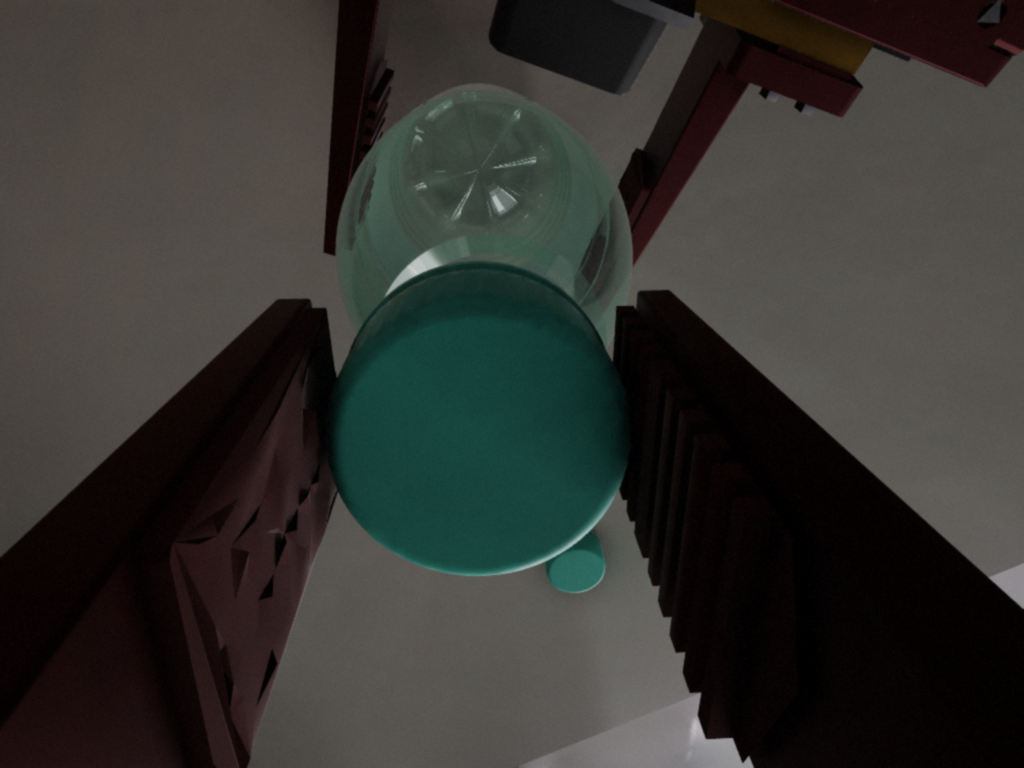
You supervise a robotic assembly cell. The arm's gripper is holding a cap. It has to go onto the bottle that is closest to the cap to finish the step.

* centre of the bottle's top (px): [491, 351]
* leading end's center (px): [479, 392]
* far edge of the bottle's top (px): [494, 452]
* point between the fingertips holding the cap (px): [478, 382]
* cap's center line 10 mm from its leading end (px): [479, 423]
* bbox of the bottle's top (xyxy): [373, 234, 606, 451]
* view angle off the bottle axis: 23°
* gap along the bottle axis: 12.4 mm
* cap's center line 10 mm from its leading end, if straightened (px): [479, 431]
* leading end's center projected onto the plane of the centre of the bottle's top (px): [478, 353]

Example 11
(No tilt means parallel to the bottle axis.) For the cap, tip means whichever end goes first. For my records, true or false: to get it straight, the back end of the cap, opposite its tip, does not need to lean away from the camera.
False

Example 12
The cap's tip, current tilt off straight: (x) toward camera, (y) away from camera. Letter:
y
